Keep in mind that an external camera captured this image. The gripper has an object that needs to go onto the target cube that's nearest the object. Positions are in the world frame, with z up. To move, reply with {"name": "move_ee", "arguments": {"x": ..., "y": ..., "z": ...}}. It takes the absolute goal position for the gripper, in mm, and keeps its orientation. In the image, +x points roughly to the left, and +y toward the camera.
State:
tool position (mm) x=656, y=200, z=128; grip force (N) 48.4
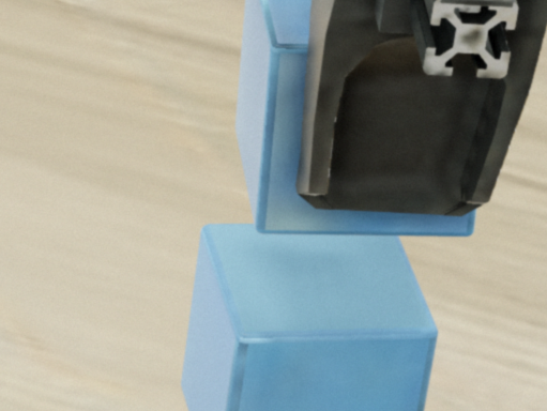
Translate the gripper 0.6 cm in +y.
{"name": "move_ee", "arguments": {"x": 656, "y": 206, "z": 128}}
